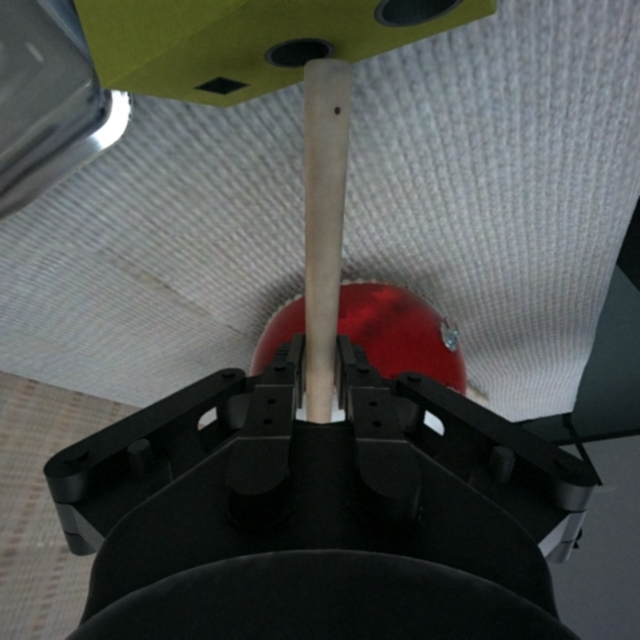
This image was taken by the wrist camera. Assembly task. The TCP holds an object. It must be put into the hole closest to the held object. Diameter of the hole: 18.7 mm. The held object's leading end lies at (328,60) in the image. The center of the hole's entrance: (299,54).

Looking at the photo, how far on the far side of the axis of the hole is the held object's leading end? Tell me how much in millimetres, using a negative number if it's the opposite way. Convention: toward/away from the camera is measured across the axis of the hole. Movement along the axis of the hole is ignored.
-2.6
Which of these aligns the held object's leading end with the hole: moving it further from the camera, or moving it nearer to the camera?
further
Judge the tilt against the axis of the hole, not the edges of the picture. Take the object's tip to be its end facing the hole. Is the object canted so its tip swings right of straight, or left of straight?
Right
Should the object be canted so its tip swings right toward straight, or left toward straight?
Left
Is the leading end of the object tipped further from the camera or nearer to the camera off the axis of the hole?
nearer
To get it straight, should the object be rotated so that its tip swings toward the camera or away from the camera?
Away from the camera
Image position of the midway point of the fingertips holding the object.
(320,356)
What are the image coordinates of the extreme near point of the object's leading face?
(328,56)
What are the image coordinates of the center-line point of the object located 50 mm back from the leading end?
(324,222)
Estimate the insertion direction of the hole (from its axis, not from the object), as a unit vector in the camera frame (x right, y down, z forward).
[-0.10, -0.91, -0.40]
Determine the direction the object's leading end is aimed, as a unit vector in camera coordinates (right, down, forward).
[0.02, -0.83, -0.55]
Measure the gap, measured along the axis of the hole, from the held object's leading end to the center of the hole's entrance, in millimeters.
3.3 mm
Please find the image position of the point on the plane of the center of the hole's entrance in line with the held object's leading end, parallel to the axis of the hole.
(327,47)
